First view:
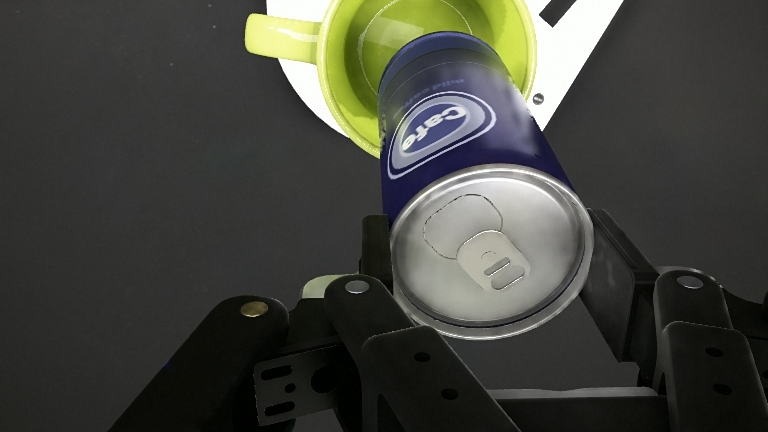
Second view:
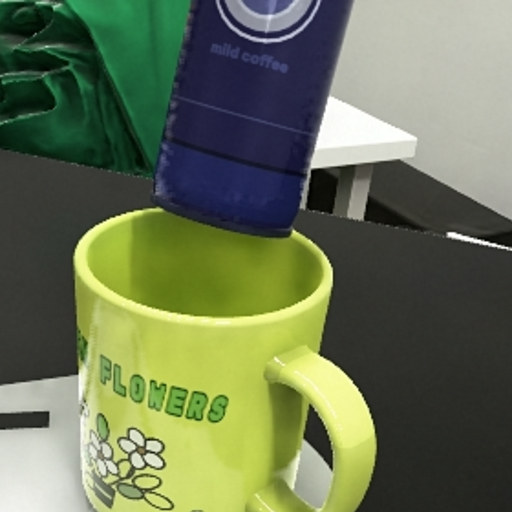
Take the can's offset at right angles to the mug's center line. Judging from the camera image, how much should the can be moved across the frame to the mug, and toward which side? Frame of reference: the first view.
6 mm toward the left
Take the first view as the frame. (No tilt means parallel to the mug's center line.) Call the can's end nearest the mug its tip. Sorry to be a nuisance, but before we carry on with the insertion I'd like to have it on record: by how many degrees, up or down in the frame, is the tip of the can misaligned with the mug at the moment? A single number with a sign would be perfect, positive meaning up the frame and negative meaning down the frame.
+17°
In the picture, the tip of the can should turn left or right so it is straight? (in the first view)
right
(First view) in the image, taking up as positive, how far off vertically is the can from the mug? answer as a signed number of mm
-13 mm
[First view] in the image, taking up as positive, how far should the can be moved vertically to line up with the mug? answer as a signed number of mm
+13 mm
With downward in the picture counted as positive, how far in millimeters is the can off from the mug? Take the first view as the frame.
+13 mm
